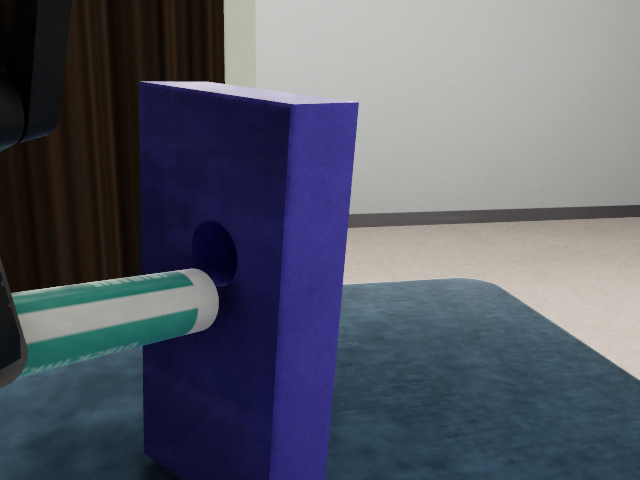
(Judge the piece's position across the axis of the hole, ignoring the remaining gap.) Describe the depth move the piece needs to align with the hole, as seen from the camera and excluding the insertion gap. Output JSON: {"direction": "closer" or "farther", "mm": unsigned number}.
{"direction": "closer", "mm": 5}
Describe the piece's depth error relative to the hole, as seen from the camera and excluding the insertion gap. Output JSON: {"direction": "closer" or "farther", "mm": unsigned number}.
{"direction": "farther", "mm": 5}
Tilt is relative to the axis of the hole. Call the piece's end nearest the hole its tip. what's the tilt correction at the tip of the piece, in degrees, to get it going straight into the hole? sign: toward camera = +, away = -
+8°
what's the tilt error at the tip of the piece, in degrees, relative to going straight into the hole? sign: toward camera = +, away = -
-8°
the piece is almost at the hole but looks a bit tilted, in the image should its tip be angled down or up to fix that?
its tip should be angled up.
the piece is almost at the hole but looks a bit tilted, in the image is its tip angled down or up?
its tip is angled down.
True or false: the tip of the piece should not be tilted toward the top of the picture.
False
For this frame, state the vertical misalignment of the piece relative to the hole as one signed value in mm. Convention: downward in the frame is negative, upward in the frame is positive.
-11 mm
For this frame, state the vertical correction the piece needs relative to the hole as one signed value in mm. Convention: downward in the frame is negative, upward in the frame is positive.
+11 mm
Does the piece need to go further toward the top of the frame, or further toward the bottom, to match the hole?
Further toward the top
